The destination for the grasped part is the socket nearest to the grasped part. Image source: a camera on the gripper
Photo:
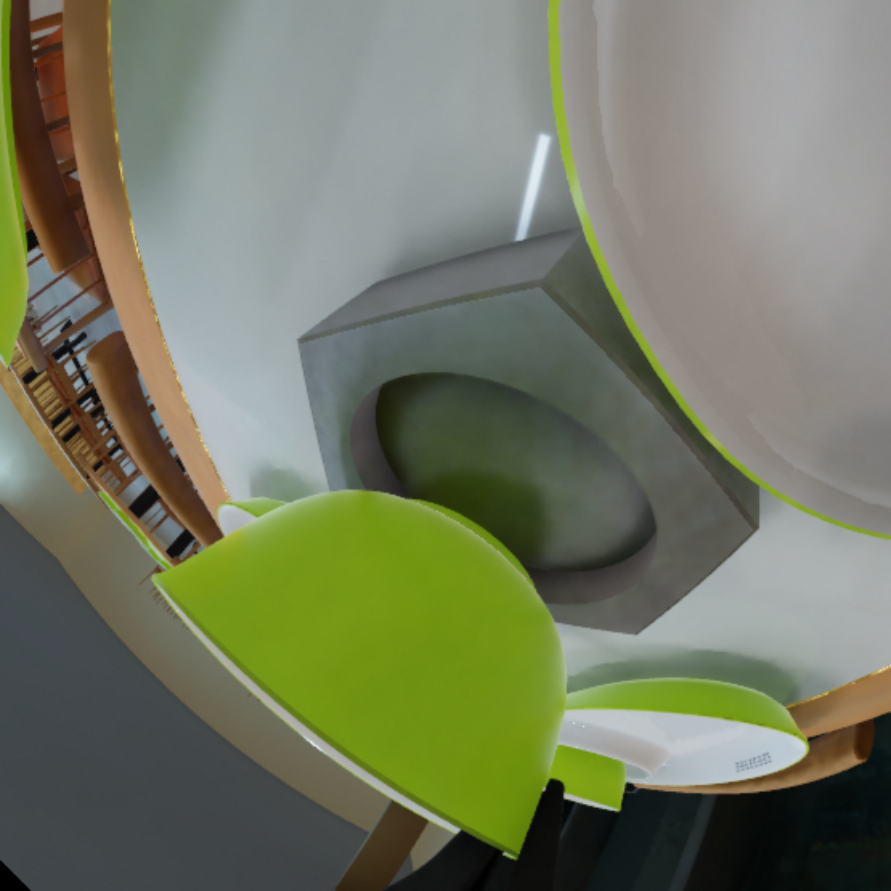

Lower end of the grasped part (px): (450, 574)
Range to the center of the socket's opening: 11.7 cm
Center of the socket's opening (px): (488, 514)
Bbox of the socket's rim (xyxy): [350, 372, 656, 604]
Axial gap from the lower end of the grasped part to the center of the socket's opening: 6.8 mm

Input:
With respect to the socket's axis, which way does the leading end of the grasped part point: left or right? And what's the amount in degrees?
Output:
6° right

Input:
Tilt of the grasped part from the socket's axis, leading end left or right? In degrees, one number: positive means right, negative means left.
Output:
6
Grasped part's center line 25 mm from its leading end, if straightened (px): (411, 640)
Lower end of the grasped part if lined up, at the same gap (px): (477, 534)
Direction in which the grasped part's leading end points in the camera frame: [0.49, -0.50, 0.71]
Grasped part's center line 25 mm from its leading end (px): (405, 633)

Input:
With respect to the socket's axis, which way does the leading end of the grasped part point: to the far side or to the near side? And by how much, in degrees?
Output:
6° to the far side

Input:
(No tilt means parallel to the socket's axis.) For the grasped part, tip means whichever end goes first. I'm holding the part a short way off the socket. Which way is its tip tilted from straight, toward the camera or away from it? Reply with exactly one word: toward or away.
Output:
away
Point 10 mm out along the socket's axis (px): (471, 543)
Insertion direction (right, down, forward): [0.43, -0.61, 0.66]

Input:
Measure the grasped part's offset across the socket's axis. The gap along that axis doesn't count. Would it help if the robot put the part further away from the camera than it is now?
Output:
No

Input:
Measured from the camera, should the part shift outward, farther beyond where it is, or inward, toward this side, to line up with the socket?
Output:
Inward
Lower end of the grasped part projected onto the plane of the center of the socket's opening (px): (460, 557)
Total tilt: 8°
